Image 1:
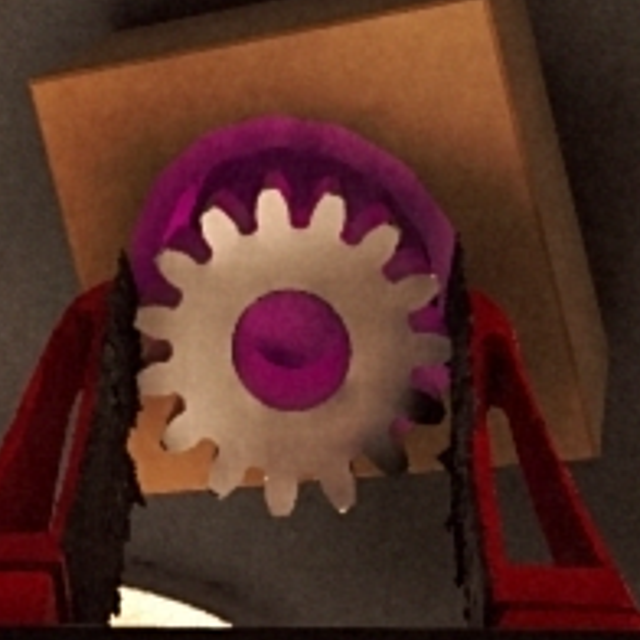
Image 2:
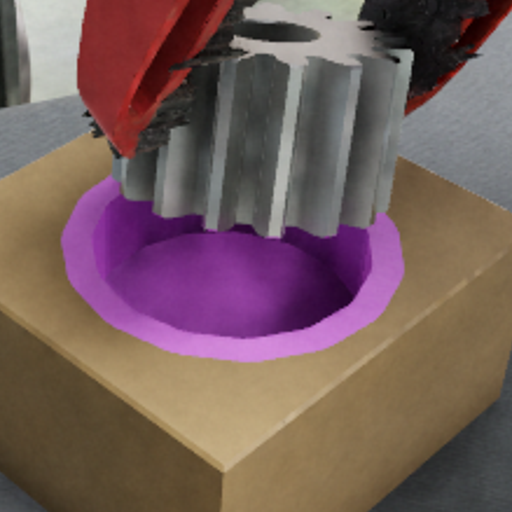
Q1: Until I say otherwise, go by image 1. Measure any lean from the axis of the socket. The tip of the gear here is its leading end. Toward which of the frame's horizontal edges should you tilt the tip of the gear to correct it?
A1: Toward the top edge
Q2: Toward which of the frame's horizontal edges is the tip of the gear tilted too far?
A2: Toward the bottom edge
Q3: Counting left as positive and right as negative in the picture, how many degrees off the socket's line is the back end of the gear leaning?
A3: -12.8°
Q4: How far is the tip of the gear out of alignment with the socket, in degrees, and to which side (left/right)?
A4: 12.8 degrees, left
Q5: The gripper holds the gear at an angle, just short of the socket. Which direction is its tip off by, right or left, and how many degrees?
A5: Left, 12.8 degrees
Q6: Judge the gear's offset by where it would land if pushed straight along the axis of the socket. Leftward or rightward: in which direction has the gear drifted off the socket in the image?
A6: Rightward
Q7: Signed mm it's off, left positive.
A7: -2.3 mm
